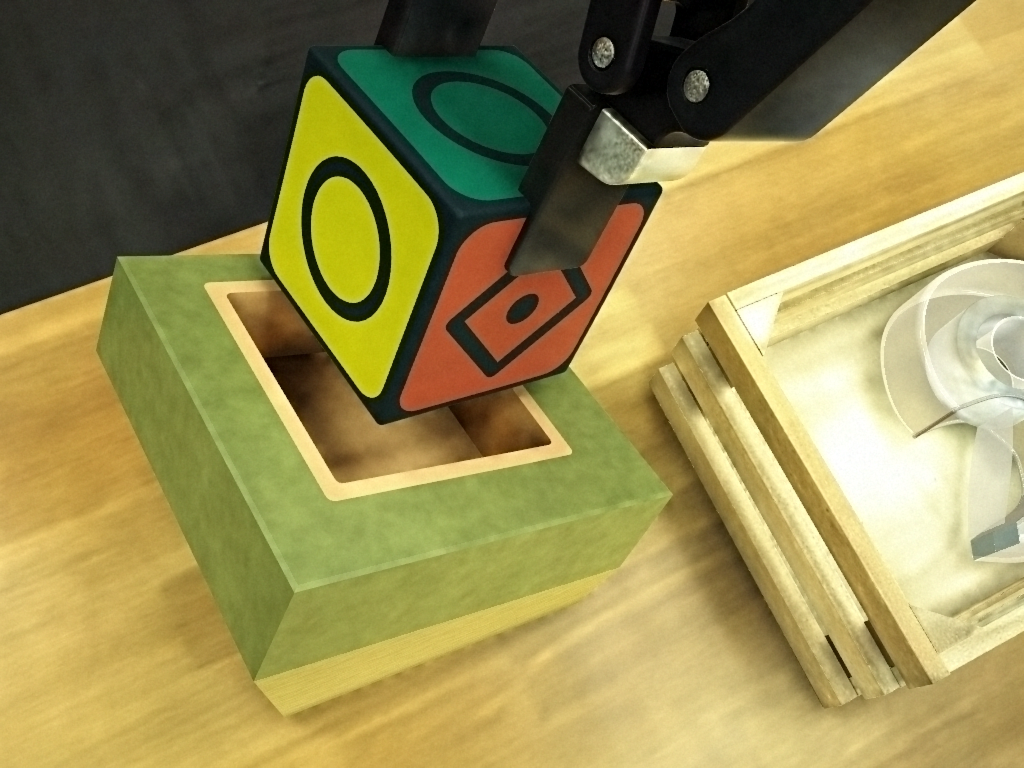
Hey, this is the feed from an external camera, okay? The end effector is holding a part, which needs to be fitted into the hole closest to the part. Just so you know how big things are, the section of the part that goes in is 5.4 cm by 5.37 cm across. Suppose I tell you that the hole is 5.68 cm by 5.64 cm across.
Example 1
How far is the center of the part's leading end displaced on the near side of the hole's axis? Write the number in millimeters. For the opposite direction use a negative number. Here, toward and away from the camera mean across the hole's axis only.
-14
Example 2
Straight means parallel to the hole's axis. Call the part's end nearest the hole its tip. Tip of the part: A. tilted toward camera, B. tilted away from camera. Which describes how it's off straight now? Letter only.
B
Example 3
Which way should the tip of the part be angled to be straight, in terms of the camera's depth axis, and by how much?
Toward the camera, 5°
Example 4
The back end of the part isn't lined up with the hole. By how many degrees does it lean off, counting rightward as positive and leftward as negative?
-3°
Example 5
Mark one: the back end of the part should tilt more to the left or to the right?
right
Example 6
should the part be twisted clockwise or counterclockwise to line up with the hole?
clockwise
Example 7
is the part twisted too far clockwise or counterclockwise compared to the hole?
counterclockwise
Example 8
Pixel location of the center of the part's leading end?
[415, 317]
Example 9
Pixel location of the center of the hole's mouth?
[392, 369]
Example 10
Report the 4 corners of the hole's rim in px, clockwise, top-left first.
[224, 292], [432, 283], [554, 444], [338, 484]
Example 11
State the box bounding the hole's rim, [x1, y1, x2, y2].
[224, 283, 554, 484]
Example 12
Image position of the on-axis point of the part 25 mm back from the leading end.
[446, 232]
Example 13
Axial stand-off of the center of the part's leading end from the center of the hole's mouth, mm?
6 mm
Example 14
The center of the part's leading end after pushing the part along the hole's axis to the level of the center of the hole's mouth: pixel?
[406, 336]
